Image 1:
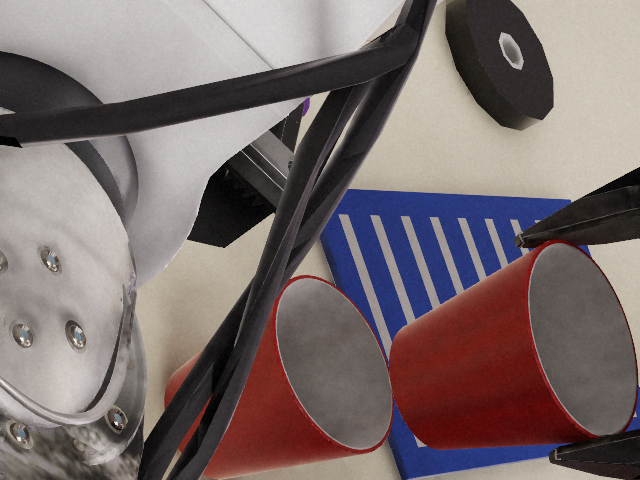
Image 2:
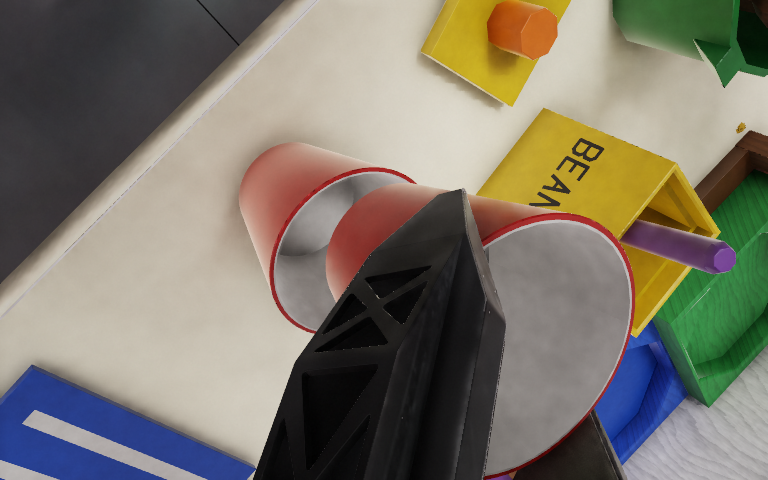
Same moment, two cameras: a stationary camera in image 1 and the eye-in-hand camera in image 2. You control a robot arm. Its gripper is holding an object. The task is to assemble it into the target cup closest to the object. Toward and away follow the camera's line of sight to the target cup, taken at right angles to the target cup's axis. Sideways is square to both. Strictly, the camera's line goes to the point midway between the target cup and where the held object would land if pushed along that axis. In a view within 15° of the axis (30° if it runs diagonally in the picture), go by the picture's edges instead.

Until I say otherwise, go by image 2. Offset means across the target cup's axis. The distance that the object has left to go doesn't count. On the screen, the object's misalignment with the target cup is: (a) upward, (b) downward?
(a) upward
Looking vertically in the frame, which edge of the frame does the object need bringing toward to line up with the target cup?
The bottom edge
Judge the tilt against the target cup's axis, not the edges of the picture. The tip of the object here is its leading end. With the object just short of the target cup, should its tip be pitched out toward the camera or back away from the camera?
Out toward the camera
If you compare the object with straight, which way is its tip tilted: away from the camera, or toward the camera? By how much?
Away from the camera, 6 degrees
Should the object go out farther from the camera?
Yes
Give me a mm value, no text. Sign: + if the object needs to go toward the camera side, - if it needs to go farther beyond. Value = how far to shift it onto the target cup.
-17.7
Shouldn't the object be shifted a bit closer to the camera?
No
